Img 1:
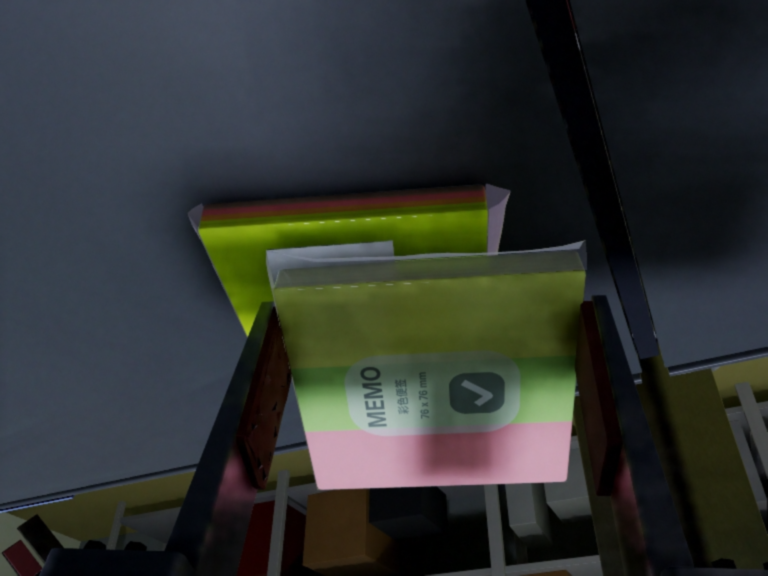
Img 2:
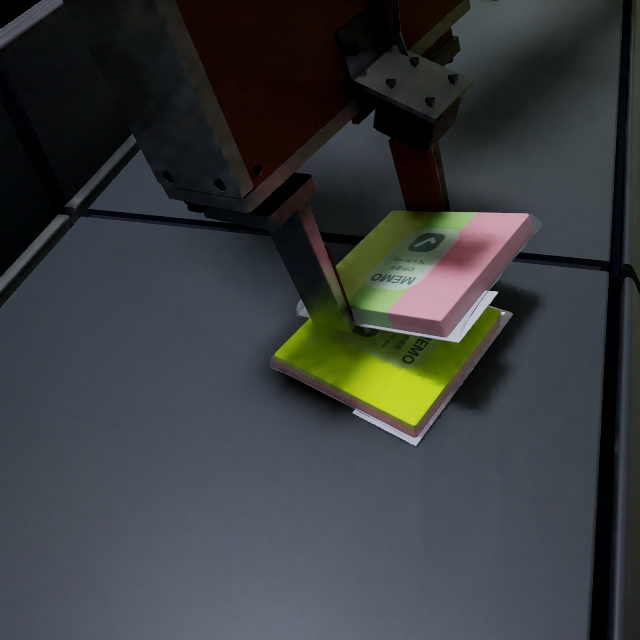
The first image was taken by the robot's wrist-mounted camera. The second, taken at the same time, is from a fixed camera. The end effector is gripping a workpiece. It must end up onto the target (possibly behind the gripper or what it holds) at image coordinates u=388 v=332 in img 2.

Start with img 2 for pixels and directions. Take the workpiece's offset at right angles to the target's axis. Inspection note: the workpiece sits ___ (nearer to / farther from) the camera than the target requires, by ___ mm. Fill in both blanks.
Farther from, 15 mm
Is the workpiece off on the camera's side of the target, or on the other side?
the other side
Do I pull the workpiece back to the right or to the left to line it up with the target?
left
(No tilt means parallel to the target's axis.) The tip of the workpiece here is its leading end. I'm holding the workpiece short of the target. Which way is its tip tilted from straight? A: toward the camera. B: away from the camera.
A
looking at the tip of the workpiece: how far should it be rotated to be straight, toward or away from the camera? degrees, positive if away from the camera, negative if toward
+10°
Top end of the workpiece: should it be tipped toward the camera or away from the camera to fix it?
toward
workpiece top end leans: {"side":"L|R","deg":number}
{"side":"L","deg":14}
